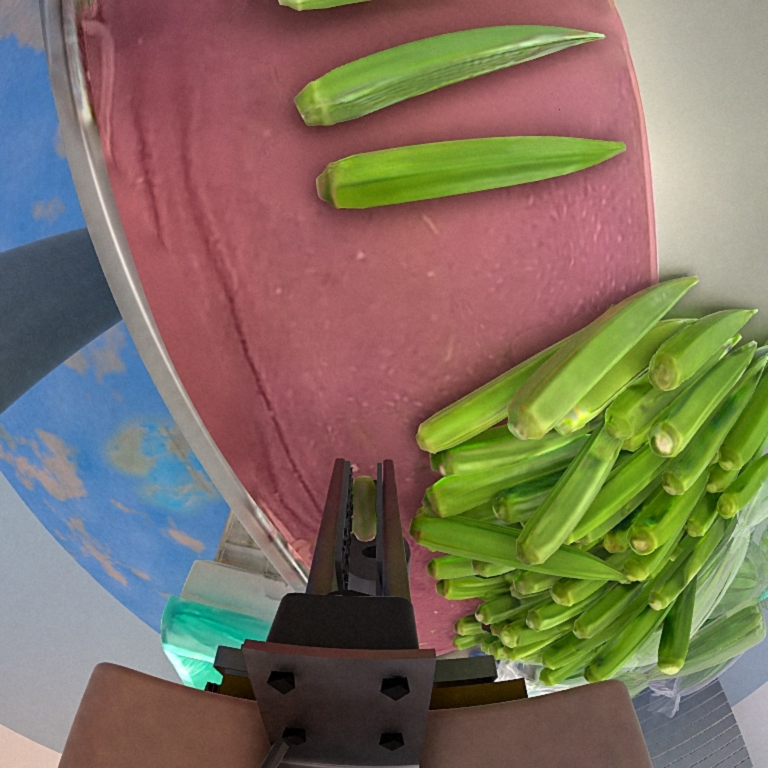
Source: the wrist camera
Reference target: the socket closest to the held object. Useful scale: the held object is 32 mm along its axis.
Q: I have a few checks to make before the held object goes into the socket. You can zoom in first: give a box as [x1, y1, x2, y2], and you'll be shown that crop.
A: [290, 460, 460, 630]
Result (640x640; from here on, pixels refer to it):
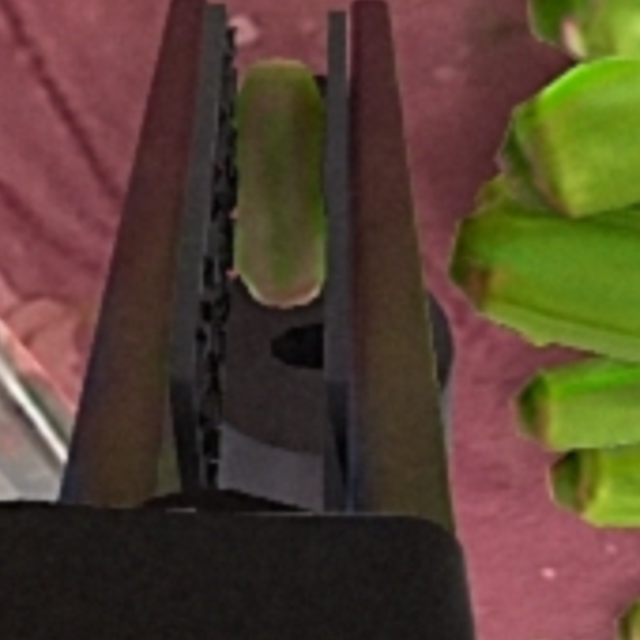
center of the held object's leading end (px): (285, 291)
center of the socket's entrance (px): (321, 346)
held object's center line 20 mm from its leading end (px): (274, 157)
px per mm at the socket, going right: 7.4
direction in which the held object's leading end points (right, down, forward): [0.04, 0.96, 0.28]
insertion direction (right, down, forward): [0.03, 0.88, 0.48]
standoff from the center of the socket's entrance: 23.0 mm
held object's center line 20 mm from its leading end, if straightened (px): (275, 183)
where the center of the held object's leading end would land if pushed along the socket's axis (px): (296, 395)
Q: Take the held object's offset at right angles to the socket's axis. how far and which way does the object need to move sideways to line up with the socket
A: 4.0 mm right
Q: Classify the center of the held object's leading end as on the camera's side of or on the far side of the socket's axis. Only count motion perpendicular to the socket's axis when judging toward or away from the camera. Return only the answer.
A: camera's side
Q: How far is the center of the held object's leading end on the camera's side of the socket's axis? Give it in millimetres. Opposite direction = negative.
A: 8.0
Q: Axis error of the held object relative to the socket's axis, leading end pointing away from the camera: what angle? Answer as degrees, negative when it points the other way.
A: -13
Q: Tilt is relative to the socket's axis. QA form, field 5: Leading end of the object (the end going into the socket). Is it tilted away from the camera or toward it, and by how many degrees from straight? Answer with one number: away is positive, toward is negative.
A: -13°
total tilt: 13 degrees
